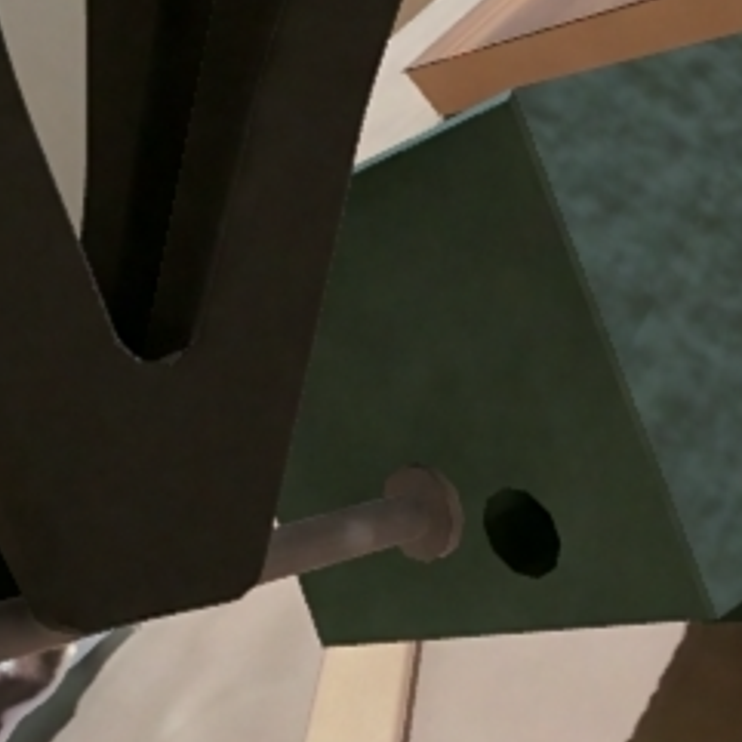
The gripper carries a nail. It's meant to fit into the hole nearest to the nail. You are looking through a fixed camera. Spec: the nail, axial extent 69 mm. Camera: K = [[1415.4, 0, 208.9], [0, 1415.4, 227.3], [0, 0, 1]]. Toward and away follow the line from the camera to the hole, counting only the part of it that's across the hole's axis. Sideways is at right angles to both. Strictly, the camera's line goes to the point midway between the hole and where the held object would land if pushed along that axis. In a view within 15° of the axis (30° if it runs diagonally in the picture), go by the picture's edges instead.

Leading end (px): (427, 510)
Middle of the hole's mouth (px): (520, 532)
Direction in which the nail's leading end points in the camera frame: [0.78, -0.07, 0.62]
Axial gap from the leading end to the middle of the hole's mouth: 11.5 mm
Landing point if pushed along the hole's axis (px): (523, 461)
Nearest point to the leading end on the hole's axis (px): (426, 586)
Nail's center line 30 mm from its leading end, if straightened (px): (99, 678)
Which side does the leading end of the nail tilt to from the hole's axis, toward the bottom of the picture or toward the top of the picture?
Down
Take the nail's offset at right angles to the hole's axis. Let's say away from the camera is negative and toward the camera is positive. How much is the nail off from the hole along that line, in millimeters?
+4.2 mm
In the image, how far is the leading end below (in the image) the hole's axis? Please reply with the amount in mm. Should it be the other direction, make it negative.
-4.7
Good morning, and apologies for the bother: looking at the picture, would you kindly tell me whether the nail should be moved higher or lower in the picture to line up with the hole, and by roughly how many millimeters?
Lower, by 4.7 mm
